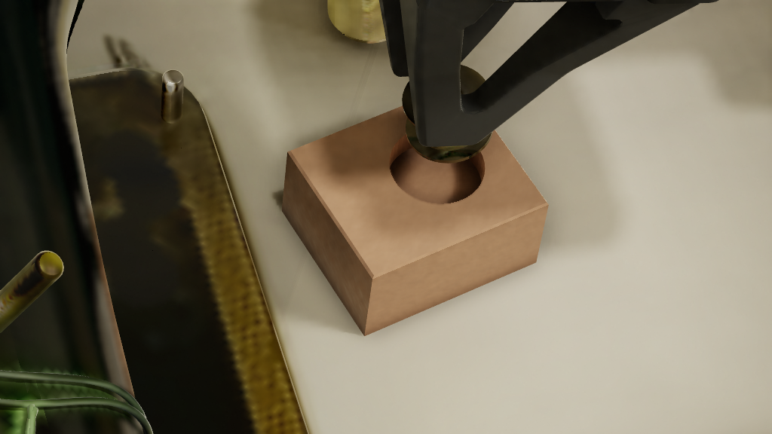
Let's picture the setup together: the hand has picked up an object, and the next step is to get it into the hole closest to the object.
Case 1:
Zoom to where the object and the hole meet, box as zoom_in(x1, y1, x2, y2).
zoom_in(330, 100, 510, 280)
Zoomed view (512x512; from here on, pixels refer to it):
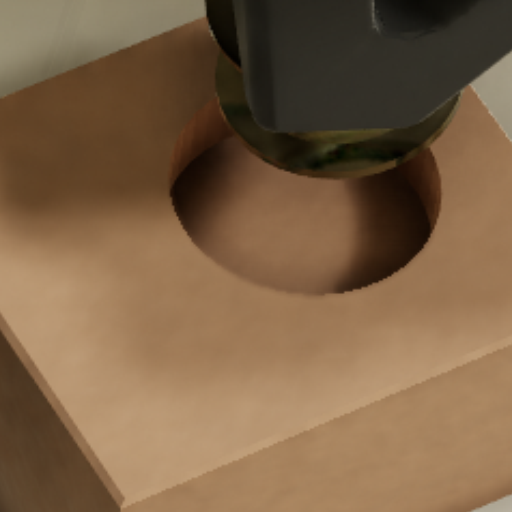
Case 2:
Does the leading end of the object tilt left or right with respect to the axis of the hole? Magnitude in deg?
right, 10°
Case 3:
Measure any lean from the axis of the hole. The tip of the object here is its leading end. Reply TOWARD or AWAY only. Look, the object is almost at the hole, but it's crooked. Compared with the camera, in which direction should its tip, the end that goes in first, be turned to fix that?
TOWARD
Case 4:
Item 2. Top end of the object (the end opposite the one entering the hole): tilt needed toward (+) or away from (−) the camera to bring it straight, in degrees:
-2°
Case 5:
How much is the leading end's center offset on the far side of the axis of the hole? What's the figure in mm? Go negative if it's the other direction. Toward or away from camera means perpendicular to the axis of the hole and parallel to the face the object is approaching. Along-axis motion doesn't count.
4.2
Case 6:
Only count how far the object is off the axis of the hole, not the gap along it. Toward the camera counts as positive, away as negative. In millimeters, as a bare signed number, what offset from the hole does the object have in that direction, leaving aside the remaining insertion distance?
-4.2
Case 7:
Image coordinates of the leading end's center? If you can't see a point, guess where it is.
(340, 79)
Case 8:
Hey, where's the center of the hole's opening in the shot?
(305, 184)
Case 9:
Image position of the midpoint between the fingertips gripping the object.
(293, 20)
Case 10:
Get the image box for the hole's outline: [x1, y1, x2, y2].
[168, 75, 440, 294]
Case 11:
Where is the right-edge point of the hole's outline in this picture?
(440, 206)
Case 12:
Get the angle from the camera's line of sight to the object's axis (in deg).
37°
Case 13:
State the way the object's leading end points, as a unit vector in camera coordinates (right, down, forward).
[0.08, 0.58, 0.81]
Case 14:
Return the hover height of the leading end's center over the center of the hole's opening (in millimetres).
9.2 mm
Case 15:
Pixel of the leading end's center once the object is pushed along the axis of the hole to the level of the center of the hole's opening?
(329, 147)
